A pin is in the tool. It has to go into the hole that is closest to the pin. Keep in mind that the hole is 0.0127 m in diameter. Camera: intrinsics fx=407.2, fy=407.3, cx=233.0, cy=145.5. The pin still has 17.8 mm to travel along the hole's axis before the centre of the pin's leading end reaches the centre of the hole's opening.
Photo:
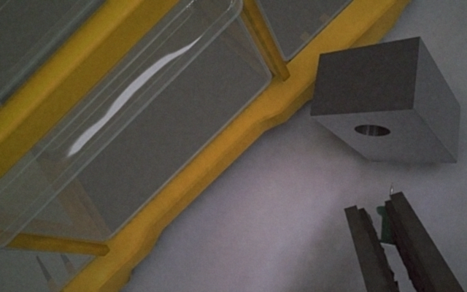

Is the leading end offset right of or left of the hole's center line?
Right

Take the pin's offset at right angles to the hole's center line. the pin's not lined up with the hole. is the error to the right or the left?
to the right

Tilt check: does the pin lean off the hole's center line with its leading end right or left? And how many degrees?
0 degrees

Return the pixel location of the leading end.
(392, 182)

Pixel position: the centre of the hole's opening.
(372, 130)

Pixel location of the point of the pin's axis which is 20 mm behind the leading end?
(386, 238)

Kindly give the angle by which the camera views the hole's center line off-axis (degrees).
71 degrees

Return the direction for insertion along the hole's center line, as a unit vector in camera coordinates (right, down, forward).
[0.20, -0.95, 0.24]

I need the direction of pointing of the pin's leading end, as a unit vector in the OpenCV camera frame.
[0.20, -0.95, 0.23]

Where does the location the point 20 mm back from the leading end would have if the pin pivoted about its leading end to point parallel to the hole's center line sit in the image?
(386, 238)

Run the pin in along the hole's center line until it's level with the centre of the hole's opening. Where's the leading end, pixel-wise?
(397, 134)
